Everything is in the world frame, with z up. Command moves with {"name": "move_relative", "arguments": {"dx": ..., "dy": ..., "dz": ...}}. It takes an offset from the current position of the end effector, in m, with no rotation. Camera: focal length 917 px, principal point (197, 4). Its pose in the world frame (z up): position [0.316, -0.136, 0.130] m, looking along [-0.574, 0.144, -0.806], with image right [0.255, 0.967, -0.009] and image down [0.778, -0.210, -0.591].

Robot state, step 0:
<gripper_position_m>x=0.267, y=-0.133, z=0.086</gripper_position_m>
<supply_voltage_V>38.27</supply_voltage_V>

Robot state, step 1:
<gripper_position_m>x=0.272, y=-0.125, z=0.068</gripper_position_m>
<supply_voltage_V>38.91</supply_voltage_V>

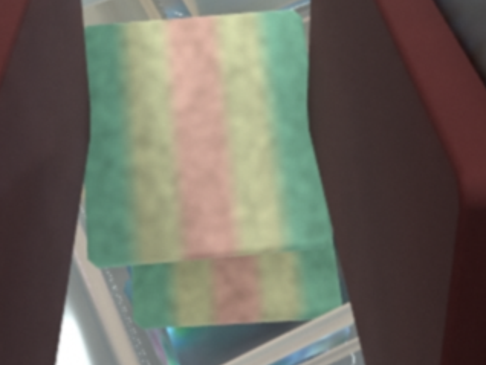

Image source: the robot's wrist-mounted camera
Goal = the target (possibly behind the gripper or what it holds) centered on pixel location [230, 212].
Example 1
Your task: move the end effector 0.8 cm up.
{"name": "move_relative", "arguments": {"dx": 0.000, "dy": 0.000, "dz": 0.008}}
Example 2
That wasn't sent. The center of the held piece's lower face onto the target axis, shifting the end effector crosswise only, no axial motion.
{"name": "move_relative", "arguments": {"dx": 0.001, "dy": 0.003, "dz": 0.000}}
